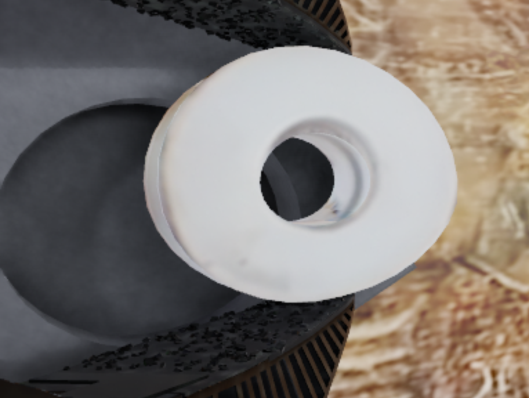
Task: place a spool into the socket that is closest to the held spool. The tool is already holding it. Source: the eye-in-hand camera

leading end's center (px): [289, 180]
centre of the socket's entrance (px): [162, 226]
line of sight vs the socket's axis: 9°
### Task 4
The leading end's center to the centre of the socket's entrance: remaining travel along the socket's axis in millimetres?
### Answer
Unclear from nearly end-on: probably 0 to 12 mm. A side view would help.
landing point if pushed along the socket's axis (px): [283, 180]
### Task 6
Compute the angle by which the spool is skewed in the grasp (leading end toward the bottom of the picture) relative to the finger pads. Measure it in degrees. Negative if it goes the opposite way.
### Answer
0
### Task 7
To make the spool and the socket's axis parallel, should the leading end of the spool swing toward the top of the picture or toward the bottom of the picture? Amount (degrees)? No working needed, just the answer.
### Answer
0°
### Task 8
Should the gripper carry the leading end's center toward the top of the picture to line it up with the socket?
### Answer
no
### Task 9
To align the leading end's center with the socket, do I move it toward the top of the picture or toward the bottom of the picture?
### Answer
down
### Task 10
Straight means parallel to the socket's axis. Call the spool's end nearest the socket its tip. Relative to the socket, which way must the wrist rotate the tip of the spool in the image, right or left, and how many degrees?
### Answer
Left, 4 degrees
